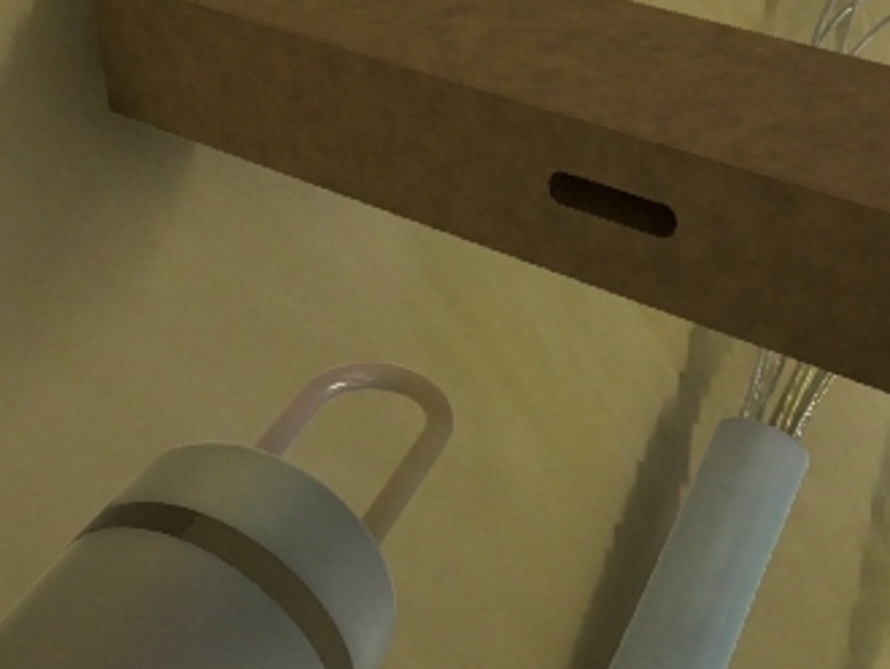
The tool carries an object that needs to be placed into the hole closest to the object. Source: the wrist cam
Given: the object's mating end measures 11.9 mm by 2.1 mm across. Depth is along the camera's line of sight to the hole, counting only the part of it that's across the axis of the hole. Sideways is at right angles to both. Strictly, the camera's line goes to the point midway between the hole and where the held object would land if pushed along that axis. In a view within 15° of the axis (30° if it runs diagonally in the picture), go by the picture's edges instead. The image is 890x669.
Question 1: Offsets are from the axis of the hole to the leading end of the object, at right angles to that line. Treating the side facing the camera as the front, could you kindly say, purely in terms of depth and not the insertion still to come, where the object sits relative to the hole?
In front of it

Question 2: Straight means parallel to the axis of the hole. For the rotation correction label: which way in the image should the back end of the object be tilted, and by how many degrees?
Left, 5°

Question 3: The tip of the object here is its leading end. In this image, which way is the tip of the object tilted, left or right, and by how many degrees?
Left, 5 degrees

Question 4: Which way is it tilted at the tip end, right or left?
left

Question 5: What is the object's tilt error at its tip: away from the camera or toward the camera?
The tip is off by 7° away from the camera.
